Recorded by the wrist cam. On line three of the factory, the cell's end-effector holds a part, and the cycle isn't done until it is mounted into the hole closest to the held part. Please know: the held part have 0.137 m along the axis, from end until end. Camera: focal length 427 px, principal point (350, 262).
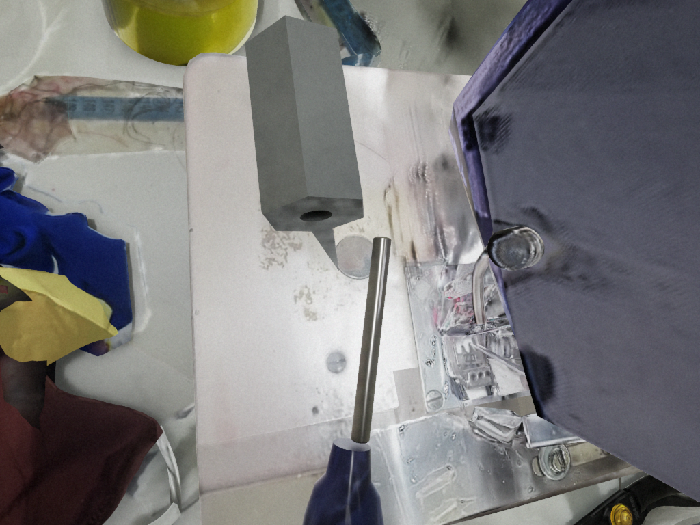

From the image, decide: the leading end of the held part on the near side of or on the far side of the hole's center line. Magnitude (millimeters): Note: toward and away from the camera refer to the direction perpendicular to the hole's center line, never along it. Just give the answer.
Far side, 16.2 mm

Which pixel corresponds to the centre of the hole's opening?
(316, 216)

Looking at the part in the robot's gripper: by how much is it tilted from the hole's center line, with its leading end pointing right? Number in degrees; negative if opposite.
14

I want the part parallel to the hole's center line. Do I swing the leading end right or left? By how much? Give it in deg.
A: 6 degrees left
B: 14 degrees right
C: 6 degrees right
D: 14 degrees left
D

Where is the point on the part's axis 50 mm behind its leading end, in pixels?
(363, 432)

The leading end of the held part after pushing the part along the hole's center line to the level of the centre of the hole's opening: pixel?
(380, 227)

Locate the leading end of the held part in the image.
(382, 237)

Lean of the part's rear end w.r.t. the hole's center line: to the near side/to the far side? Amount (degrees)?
Far side, 8 degrees
